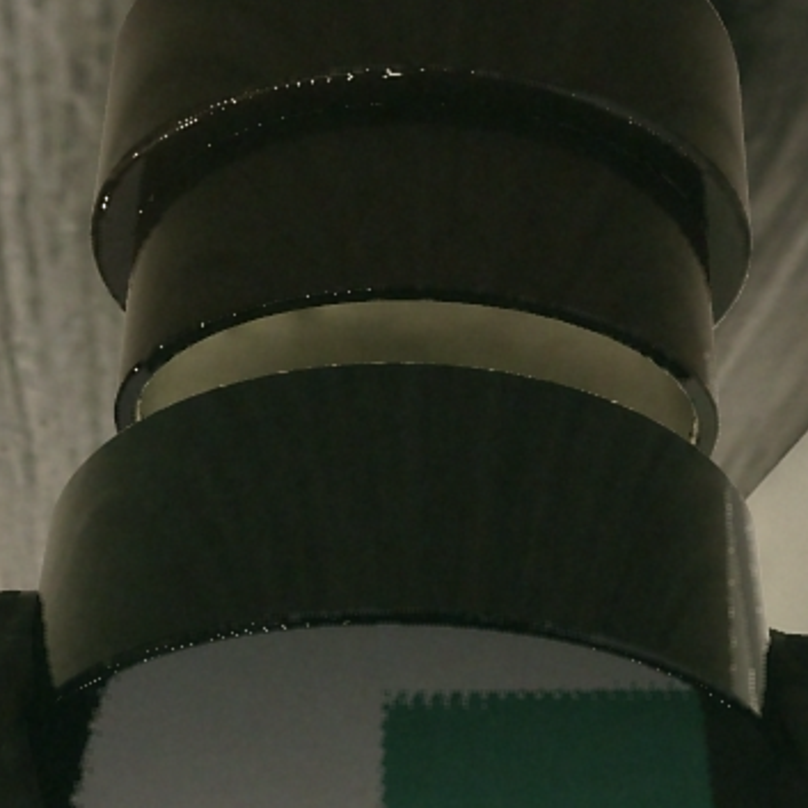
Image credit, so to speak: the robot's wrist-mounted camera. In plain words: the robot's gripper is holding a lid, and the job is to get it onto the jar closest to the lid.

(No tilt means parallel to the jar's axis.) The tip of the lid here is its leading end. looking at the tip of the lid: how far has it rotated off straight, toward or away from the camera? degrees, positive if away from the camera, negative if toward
+9°
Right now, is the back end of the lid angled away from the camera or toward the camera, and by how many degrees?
Toward the camera, 9 degrees
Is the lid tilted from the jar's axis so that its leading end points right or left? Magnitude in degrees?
0°
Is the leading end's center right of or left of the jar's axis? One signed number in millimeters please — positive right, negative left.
-0.6
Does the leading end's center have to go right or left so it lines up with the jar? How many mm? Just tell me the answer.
Right, 0.6 mm
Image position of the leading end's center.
[405, 572]
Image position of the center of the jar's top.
[417, 443]
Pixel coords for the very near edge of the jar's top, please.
[422, 287]
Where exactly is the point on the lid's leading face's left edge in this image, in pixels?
[51, 565]
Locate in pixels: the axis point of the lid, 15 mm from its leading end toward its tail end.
[399, 793]
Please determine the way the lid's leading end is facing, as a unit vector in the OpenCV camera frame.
[0.00, -0.79, 0.61]
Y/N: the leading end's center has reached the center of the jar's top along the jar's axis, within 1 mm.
No
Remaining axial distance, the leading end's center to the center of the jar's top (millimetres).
9.0 mm
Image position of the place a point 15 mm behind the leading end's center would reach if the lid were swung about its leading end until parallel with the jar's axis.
[398, 806]
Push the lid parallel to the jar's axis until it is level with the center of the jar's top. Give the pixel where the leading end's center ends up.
[408, 445]
